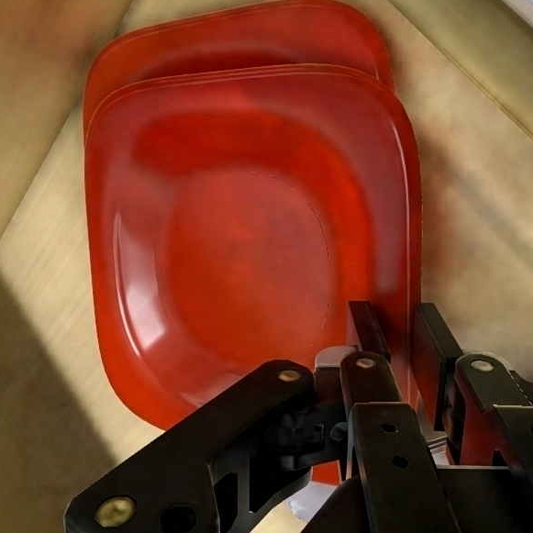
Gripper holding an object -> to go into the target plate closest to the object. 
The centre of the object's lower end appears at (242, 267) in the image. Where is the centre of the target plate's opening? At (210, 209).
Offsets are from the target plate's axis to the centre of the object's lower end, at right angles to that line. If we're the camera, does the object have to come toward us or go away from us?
away from us

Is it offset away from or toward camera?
Toward

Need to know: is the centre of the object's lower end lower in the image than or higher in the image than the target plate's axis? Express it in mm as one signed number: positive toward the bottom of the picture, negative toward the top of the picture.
26.6

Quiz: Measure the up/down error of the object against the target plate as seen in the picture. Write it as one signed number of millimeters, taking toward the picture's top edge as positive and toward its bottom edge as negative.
-26.6 mm

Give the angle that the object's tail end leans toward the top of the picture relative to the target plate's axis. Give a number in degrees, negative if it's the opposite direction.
-1
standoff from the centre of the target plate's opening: 2.5 mm
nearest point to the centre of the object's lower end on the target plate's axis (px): (206, 210)
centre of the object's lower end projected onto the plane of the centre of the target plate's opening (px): (246, 266)
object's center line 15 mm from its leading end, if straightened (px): (220, 275)
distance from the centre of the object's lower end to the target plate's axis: 28.7 mm
